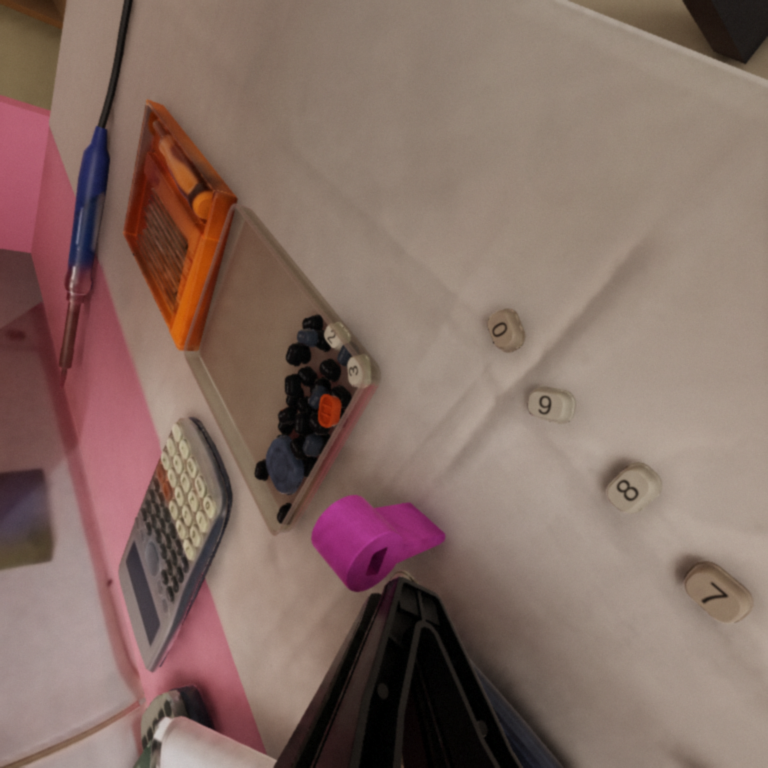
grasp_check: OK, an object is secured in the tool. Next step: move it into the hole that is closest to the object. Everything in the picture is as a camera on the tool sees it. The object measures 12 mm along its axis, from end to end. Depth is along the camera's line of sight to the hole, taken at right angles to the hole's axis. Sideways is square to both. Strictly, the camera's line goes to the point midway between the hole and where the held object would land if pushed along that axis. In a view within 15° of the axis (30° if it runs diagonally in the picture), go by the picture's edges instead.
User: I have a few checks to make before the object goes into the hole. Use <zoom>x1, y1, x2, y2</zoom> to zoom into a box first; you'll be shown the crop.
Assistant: <zoom>350, 510, 450, 610</zoom>
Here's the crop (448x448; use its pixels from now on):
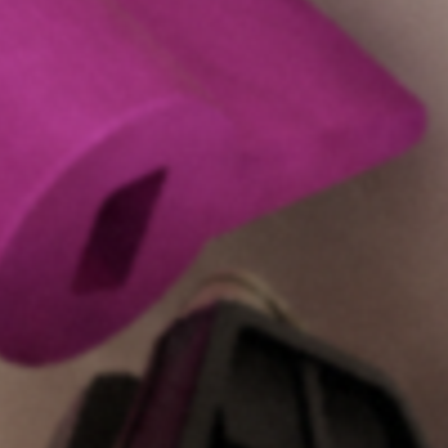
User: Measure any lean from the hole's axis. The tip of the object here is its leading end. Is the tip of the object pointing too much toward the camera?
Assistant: Yes
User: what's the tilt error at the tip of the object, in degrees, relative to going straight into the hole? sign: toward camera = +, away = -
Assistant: +20.8°
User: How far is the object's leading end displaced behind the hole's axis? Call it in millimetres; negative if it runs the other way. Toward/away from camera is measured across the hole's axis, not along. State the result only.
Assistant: 2.0
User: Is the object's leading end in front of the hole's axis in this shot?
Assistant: no
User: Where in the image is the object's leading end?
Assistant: (179, 303)
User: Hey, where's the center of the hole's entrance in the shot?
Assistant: (116, 235)
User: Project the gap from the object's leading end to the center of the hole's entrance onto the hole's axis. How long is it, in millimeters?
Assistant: 4.8 mm
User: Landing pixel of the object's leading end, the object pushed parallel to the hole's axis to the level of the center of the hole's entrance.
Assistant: (128, 248)
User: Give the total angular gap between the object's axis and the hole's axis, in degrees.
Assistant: 20.8°
